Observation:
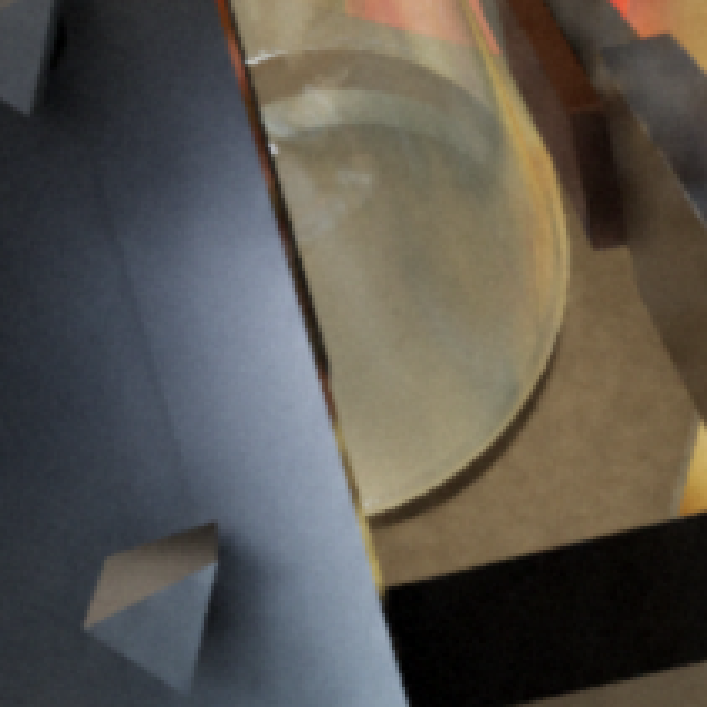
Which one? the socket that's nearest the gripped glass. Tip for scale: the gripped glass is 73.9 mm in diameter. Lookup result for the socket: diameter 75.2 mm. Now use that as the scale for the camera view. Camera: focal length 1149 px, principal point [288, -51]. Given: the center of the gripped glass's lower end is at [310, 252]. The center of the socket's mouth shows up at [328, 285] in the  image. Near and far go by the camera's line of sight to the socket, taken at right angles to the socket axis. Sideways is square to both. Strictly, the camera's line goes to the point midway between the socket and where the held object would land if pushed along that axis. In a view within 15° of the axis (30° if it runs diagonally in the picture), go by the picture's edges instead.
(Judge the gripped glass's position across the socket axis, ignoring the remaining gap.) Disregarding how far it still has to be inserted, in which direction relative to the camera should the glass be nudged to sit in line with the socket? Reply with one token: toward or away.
away
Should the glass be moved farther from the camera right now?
Yes
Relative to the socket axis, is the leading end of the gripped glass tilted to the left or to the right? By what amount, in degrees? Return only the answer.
right, 1°
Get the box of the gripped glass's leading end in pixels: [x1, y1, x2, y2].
[71, 42, 566, 527]
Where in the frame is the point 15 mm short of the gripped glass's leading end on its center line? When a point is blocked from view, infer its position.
[288, 207]
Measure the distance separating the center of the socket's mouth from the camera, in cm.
19.8 cm
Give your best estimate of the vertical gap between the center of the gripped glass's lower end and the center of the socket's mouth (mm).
24 mm
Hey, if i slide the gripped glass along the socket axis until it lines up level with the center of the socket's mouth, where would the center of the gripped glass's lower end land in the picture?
[336, 311]
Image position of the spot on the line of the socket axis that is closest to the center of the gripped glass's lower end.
[301, 224]
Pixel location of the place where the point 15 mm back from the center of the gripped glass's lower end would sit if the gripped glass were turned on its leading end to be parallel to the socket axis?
[290, 207]
